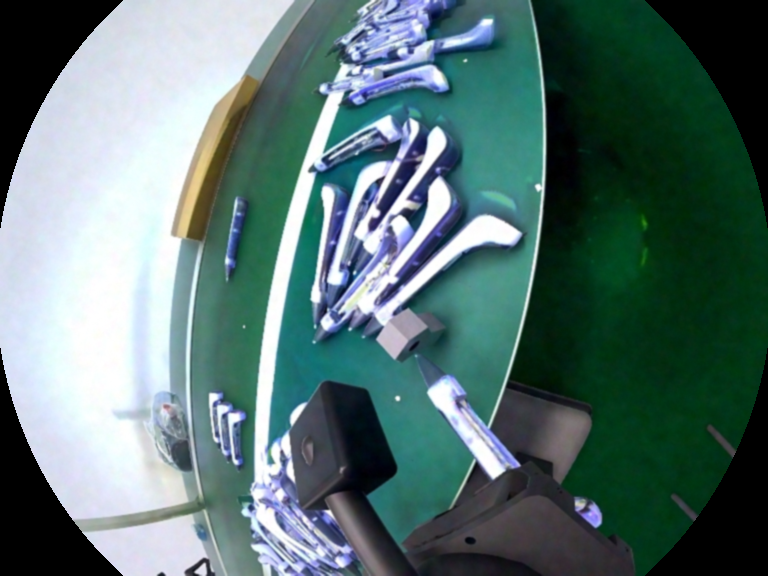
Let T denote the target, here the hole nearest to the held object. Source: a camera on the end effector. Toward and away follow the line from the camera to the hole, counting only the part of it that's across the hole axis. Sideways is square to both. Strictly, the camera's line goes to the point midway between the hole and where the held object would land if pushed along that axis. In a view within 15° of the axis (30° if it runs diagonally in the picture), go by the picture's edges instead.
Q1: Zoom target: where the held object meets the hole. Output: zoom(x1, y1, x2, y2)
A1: zoom(380, 300, 480, 400)
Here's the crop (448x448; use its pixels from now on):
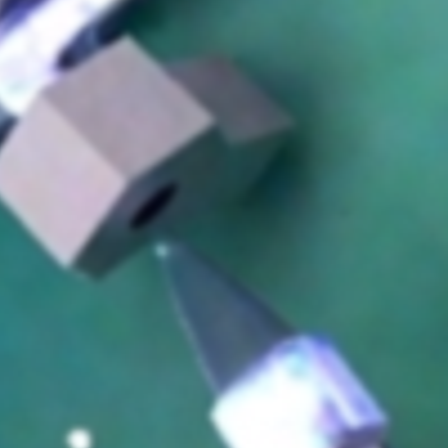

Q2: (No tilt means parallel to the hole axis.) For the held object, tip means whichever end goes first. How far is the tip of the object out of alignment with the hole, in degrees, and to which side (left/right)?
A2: 5 degrees, right

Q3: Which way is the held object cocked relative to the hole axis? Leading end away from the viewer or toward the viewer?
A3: away
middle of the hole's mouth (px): [153, 206]
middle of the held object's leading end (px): [157, 230]
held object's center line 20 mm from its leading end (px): [225, 314]
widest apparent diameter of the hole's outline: 66 px
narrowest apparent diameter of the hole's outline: 17 px
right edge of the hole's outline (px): [177, 183]
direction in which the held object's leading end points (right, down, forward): [-0.50, -0.57, 0.65]
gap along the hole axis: 3.6 mm
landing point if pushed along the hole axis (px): [143, 216]
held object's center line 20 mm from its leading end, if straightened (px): [237, 312]
